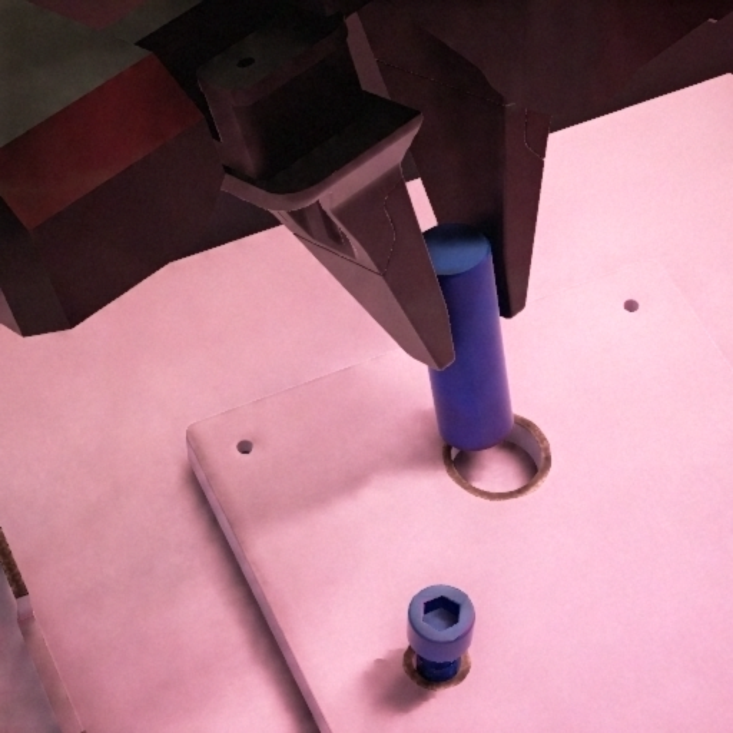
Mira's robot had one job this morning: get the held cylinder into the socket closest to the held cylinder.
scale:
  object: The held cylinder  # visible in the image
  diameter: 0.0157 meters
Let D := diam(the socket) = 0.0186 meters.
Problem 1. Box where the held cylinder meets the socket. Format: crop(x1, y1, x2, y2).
crop(260, 210, 630, 580)
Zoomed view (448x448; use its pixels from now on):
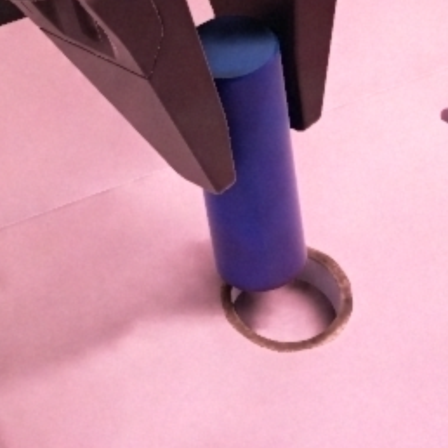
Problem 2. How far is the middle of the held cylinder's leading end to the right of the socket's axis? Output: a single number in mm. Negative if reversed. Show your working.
Bottom at (261, 259), socket at (286, 296)
Gap along the axis ≈ 3.3 mm
Pushed straight in, it lands at (260, 270)
Its miss has a component of 28.9 px to the left
Scale that way ≈ 5.88 px/mm
Offset = 28.9 / 5.88 = 4.9 mm
=> -4.9
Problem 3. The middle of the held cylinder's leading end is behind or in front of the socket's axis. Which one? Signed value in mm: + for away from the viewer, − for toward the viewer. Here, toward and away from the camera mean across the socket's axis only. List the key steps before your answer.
Bottom at (261, 259), socket at (286, 296)
Gap along the axis ≈ 3.3 mm
Pushed straight in, it lands at (260, 270)
Its miss has a component of 22.5 px away from the viewer
Scale that way ≈ 4.89 px/mm
Offset = 22.5 / 4.89 = 4.6 mm
=> 4.6
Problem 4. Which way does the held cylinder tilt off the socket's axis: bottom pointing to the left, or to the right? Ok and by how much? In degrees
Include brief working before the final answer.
Bottom at (261, 259)
30 mm back along its center line: (241, 133)
If it were straight, that would be at (271, 155)
The difference has a component of 32.3 px to the left
At about 6.21 px/mm, that's 32.3 / 6.21 = 5.2 mm
Its upper end leans asin(5.2 / 30) = 10° that way, so its bottom points to the right
=> Right, 10 degrees
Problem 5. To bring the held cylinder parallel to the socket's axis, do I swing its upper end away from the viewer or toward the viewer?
Toward
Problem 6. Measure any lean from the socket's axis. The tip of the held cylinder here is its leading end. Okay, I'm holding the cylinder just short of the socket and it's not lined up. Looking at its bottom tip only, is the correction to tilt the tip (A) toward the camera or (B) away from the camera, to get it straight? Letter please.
B
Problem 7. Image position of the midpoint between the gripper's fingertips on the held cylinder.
(252, 145)
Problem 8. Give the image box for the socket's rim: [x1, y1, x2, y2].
[231, 251, 340, 342]
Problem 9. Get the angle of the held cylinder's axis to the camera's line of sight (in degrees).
43 degrees
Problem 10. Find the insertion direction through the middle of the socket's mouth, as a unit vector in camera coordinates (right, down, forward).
[-0.01, 0.58, 0.81]
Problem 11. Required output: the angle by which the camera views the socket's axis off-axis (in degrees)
33 degrees
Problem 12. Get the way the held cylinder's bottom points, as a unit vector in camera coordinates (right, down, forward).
[0.14, 0.70, 0.70]
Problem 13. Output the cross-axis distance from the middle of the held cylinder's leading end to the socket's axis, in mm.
6.7 mm
